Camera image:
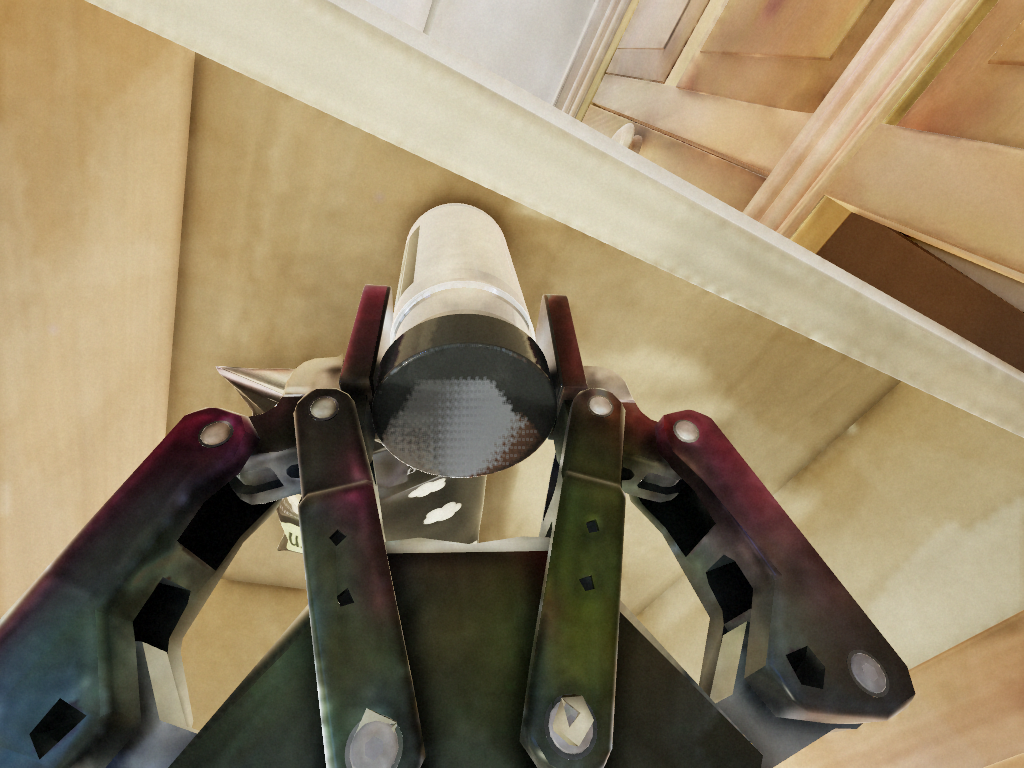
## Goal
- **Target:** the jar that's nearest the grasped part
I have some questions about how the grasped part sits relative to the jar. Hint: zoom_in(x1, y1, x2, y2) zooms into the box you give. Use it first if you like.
zoom_in(370, 250, 630, 510)
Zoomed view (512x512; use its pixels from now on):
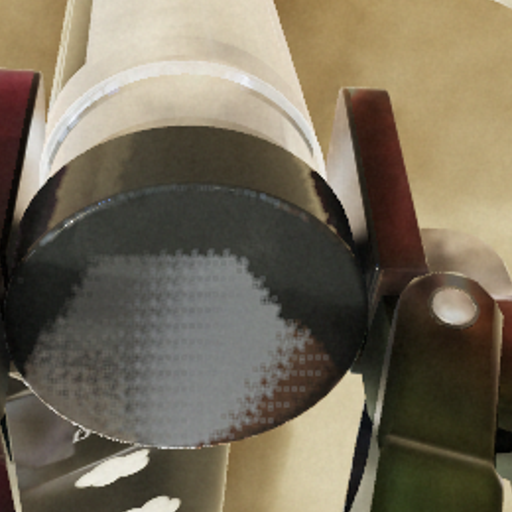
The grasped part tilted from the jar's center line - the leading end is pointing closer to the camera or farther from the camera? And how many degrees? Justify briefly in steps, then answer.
If it were straight, the grasped part would be seen about 37° from end-on
It's seen about 40° from end-on
Its rear end leans 40 - 37 = 3° farther from the camera, so its leading end points closer to the camera
So: closer, 3°
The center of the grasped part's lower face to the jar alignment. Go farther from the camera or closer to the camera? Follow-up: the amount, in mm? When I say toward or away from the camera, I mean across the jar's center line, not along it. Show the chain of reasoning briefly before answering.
Leading end at (187, 269), jar at (188, 246)
Gap along the axis ≈ 5.2 mm
Pushed straight on, it lands at (186, 246)
Its miss has a component of 0.6 px farther from the camera
Scale that way ≈ 5.97 px/mm
Offset = 0.6 / 5.97 = 0.1 mm
So: closer, 0.1 mm
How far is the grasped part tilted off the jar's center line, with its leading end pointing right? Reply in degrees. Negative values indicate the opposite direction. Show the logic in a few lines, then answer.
Leading end at (187, 269)
10 mm back along its center line: (190, 321)
If it were straight, that would be at (189, 317)
The difference has a component of 0.3 px right
At about 8.12 px/mm, that's 0.3 / 8.12 = 0.0 mm
Its rear end leans asin(0.0 / 10) = 0° that way
So: 0
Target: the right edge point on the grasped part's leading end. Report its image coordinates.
(352, 260)
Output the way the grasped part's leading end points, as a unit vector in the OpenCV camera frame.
[-0.11, -0.64, 0.76]
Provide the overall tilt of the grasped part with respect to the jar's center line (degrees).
4°
